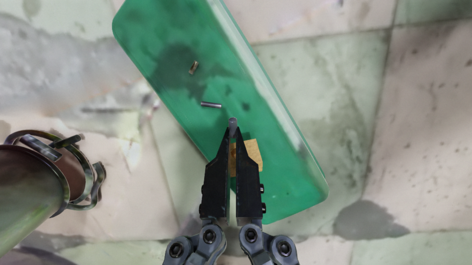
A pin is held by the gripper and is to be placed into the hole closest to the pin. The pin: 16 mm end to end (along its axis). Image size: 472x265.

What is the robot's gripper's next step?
Swing the pin's rear end 5 degrees left and 5 degrees towards the camera, pivoting on its leading end. Shift the pin 2.6 mm away from the camera. Then slide it straight in.

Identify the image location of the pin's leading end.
(233, 135)

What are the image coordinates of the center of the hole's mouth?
(237, 153)

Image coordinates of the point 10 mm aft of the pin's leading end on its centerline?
(233, 125)

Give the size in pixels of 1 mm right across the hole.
1.2

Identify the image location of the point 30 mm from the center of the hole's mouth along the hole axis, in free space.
(233, 131)

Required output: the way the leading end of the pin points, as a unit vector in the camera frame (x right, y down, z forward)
[0.02, 0.68, 0.73]

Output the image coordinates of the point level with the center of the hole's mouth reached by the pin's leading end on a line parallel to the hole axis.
(237, 155)
